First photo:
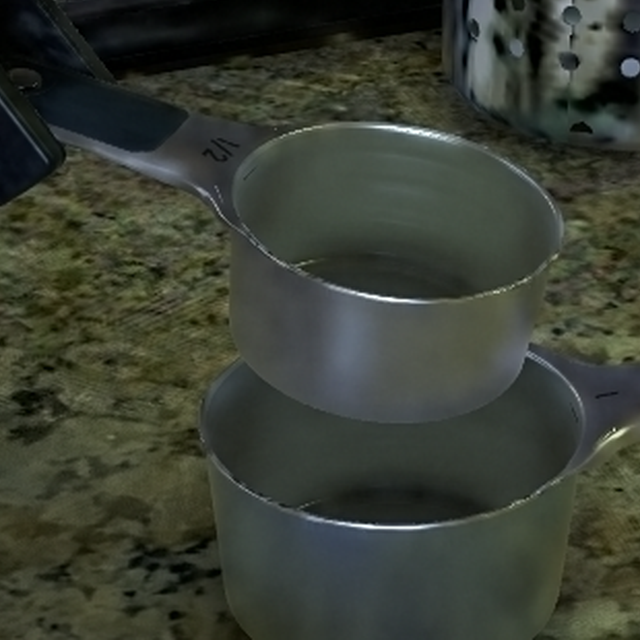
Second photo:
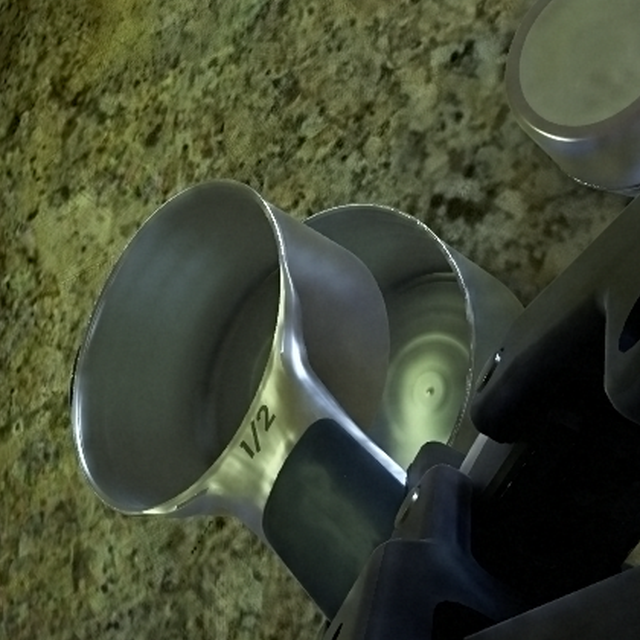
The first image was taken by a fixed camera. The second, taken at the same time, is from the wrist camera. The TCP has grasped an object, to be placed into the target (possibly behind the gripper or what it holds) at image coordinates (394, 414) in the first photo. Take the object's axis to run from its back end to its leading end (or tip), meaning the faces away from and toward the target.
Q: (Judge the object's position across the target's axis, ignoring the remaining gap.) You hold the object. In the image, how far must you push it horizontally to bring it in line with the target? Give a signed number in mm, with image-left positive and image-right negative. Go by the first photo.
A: -4 mm
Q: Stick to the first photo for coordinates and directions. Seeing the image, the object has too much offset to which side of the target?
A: The left
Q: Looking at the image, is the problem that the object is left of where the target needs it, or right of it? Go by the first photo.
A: It's left of it.
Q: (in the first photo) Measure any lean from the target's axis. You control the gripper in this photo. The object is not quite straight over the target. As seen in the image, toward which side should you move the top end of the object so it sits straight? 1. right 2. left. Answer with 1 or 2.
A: 2
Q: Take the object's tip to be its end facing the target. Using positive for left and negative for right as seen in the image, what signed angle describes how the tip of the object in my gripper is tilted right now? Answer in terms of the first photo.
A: 6.8°
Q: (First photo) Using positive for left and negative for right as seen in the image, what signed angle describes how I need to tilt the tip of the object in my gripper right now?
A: -6.8°
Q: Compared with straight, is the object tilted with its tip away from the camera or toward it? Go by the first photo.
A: It's tilted with its tip away from the camera.
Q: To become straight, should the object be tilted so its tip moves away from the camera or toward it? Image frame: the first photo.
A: It should be tilted so its tip moves toward the camera.
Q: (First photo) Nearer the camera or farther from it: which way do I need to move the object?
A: Nearer the camera.
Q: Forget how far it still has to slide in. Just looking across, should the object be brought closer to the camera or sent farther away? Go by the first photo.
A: closer
